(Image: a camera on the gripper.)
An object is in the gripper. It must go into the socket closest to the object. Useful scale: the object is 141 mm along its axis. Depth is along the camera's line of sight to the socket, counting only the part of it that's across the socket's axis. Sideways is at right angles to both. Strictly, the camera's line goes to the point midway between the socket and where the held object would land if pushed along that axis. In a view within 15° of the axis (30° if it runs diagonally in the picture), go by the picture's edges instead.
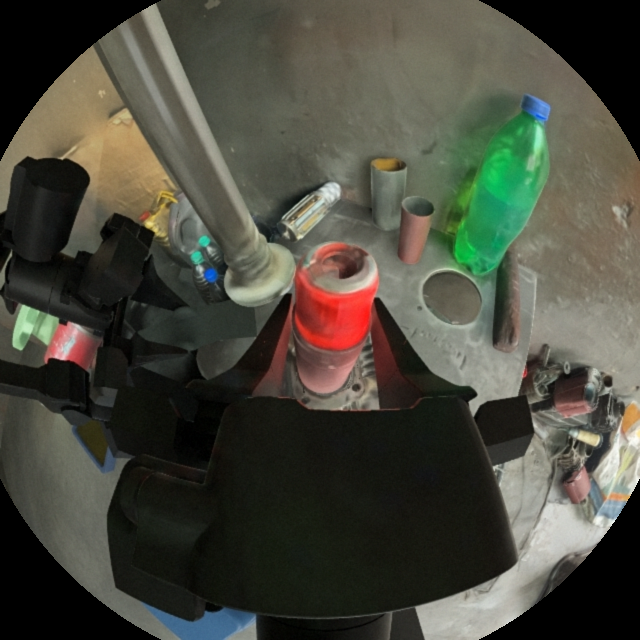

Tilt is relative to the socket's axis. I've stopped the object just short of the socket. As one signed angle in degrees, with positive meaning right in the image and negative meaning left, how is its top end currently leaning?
12°

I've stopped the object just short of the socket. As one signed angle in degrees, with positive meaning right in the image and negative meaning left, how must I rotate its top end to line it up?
-12°

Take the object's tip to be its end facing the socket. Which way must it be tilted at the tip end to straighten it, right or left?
right
